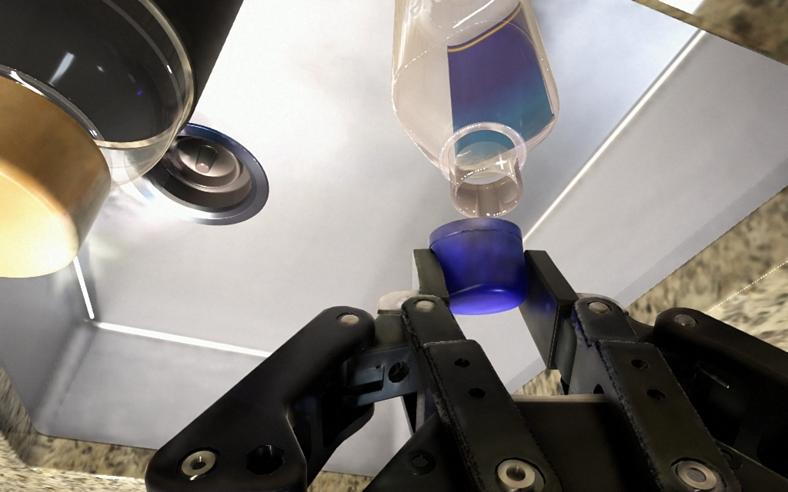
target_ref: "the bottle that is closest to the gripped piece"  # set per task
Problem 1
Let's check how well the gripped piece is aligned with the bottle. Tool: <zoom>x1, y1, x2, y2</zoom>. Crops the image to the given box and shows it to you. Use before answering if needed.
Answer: <zoom>360, 90, 570, 300</zoom>
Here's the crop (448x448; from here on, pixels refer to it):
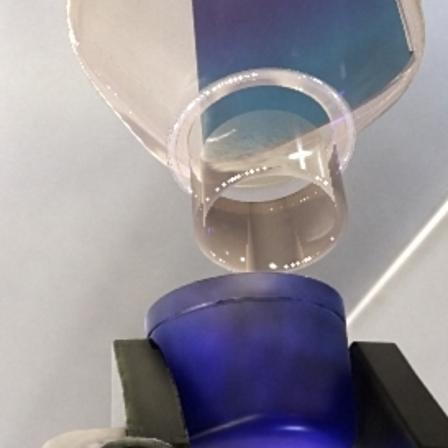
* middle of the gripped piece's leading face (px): (243, 314)
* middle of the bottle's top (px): (270, 223)
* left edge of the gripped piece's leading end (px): (145, 324)
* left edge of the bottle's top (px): (193, 233)
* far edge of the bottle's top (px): (275, 275)
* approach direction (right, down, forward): [0.02, -0.77, 0.63]
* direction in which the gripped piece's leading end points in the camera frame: [-0.02, -0.92, 0.39]
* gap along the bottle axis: 18.1 mm
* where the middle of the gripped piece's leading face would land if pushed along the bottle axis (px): (234, 231)
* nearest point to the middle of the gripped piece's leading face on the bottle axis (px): (281, 307)
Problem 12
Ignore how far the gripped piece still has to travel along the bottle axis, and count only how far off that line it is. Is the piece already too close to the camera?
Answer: No
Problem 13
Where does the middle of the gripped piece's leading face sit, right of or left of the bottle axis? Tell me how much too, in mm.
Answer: left, 5.9 mm
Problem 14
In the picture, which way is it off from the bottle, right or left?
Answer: left
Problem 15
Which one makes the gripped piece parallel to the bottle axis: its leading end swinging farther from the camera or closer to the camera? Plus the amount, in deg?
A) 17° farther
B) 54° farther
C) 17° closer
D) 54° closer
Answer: A
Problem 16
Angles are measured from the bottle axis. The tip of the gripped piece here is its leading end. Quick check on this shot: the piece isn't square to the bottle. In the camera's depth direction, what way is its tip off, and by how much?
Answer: Toward the camera, 17°
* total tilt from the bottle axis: 17°
